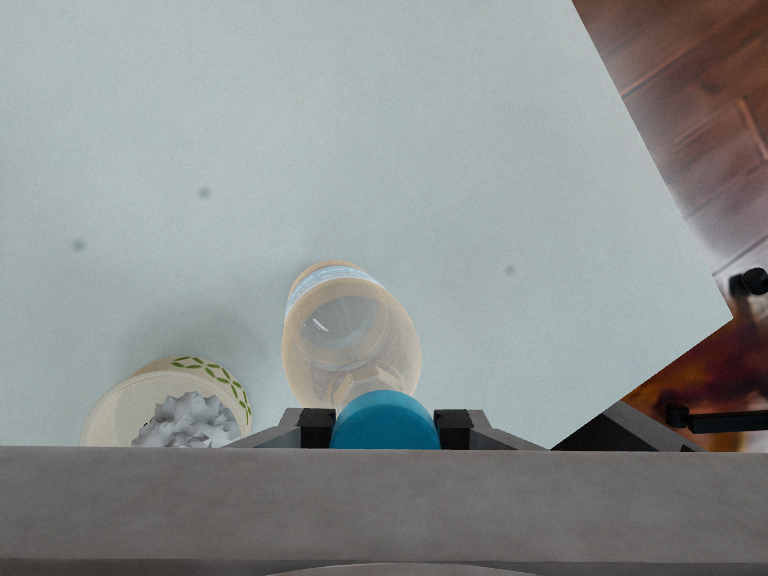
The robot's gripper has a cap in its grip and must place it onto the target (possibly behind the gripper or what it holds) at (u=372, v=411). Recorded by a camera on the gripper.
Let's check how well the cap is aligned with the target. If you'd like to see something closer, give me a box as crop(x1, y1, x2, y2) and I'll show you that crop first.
crop(280, 370, 470, 560)
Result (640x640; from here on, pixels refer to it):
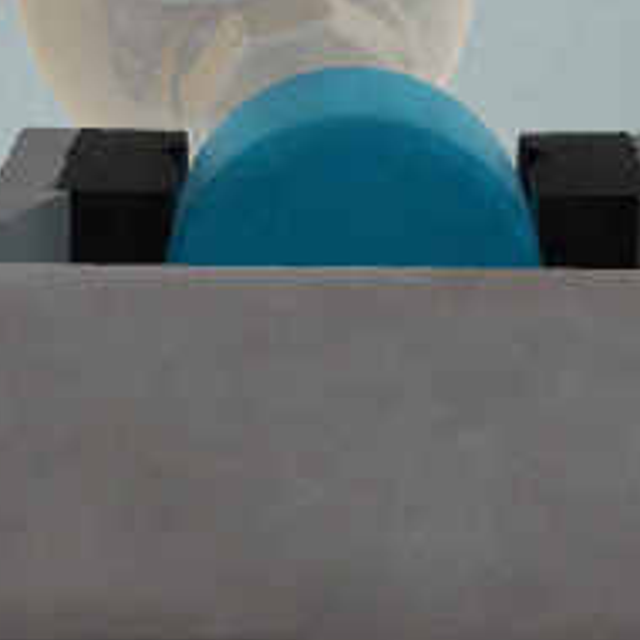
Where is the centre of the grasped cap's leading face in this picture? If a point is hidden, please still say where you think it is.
(351, 231)
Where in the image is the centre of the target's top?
(312, 139)
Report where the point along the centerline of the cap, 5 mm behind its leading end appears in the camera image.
(352, 255)
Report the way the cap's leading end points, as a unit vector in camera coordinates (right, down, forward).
[-0.01, -0.12, 0.99]
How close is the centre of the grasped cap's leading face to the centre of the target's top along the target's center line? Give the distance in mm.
22.2 mm
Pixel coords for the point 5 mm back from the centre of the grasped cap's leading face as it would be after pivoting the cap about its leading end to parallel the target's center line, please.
(360, 256)
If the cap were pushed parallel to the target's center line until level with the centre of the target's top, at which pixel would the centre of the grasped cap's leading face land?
(317, 138)
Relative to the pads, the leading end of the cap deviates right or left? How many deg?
0°
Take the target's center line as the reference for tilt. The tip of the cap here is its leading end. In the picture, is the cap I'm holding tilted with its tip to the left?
No
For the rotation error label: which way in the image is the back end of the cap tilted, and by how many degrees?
Left, 7°
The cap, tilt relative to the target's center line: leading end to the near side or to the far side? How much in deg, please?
Far side, 4°
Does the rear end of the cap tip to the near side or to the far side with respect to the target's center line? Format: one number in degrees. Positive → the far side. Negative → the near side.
-4
